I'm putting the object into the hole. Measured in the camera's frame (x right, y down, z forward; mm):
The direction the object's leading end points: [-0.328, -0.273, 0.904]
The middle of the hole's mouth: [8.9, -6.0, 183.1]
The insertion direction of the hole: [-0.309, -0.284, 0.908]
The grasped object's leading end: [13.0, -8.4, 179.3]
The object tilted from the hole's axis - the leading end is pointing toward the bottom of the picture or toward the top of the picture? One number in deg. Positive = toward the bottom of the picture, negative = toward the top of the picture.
1
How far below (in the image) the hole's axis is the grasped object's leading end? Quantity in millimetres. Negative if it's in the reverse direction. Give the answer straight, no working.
-3.3
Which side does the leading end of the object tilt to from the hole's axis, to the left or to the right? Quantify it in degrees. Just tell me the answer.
Left, 1°
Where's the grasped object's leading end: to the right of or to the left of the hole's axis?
Right
